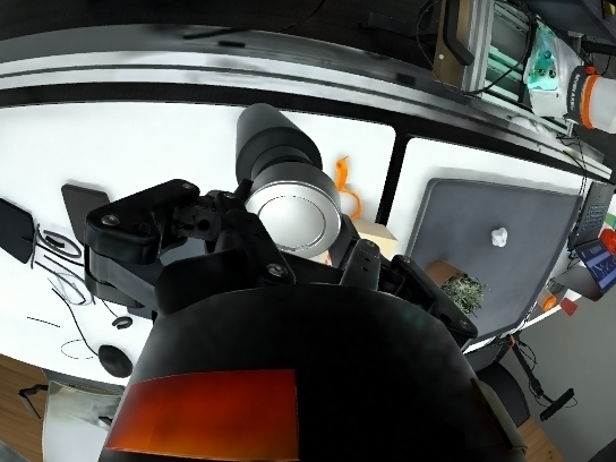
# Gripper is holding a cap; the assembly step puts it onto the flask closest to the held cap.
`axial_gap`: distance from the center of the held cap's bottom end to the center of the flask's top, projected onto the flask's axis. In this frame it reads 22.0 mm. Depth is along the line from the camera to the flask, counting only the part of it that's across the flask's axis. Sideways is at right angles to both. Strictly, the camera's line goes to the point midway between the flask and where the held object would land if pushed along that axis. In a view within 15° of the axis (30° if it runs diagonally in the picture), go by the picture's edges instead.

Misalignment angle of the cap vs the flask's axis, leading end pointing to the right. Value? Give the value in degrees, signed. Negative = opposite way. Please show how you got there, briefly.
Leading end at (294, 202)
20 mm back along its center line: (291, 223)
If it were straight, that would be at (300, 217)
The difference has a component of 11.2 px to the left
At about 1.81 px/mm, that's 11.2 / 1.81 = 6.2 mm
Its back end leans asin(6.2 / 20) = 18° that way, so its leading end points to the right
So: 18

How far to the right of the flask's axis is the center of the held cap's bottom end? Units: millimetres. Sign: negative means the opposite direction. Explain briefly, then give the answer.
Leading end at (294, 202), flask at (288, 189)
Gap along the axis ≈ 22.0 mm
Pushed straight on, it lands at (288, 189)
Its miss has a component of 0.1 px to the left
Scale that way ≈ 1.47 px/mm
Offset = 0.1 / 1.47 = 0.1 mm
So: -0.1

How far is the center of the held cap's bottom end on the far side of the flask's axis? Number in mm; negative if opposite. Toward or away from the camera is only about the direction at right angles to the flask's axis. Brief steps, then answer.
Leading end at (294, 202), flask at (288, 189)
Gap along the axis ≈ 22.0 mm
Pushed straight on, it lands at (288, 189)
Its miss has a component of 0.4 px nearer to the camera
Scale that way ≈ 1.35 px/mm
Offset = 0.4 / 1.35 = 0.3 mm
So: -0.3

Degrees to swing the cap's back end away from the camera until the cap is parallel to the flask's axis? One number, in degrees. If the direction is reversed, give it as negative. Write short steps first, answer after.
Leading end at (294, 202)
20 mm back along its center line: (291, 223)
If it were straight, that would be at (300, 217)
The difference has a component of 2.0 px further from the camera
At about 1.57 px/mm, that's 2.0 / 1.57 = 1.3 mm
Its back end leans asin(1.3 / 20) = 4° that way, so its leading end points nearer to the camera
So: -4
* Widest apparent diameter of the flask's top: 71 px
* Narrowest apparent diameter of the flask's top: 65 px
